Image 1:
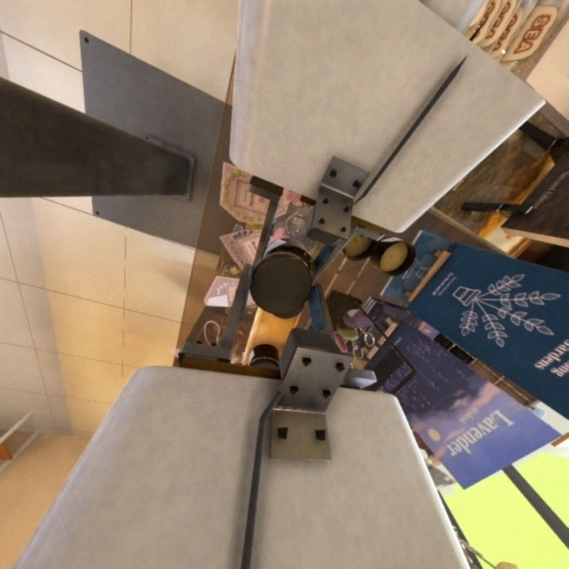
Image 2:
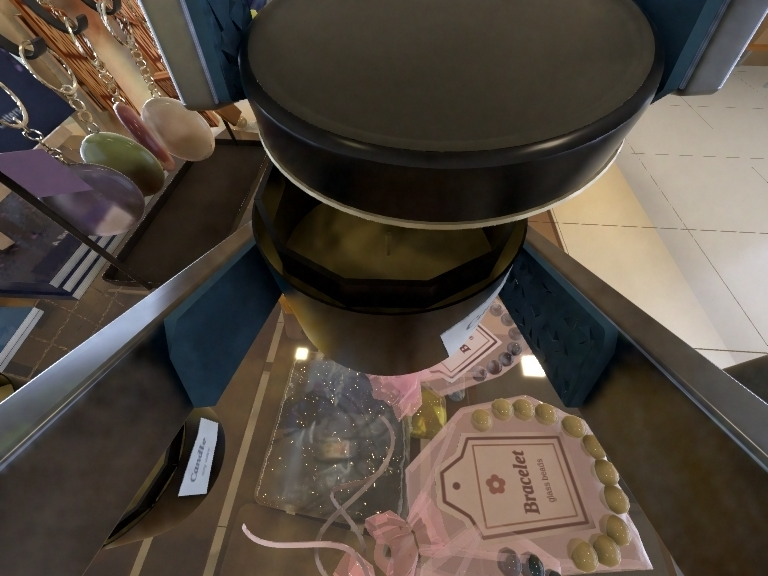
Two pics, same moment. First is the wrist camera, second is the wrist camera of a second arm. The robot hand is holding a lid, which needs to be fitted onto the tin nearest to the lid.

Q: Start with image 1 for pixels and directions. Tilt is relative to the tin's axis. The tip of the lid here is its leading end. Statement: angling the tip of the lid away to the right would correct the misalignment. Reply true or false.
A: true
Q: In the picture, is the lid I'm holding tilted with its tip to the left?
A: Yes
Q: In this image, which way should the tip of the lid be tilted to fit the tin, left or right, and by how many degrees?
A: Right, 5 degrees
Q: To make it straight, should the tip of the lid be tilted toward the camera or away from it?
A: The tip should be tilted 5° toward the camera.
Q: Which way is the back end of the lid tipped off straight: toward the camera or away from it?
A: The back end is tipped toward the camera.
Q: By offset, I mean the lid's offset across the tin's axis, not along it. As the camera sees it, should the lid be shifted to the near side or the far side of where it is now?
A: the near side
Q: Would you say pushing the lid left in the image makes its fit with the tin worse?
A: Yes
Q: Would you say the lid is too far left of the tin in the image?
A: Yes
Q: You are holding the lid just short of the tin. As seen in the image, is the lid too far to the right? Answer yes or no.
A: No
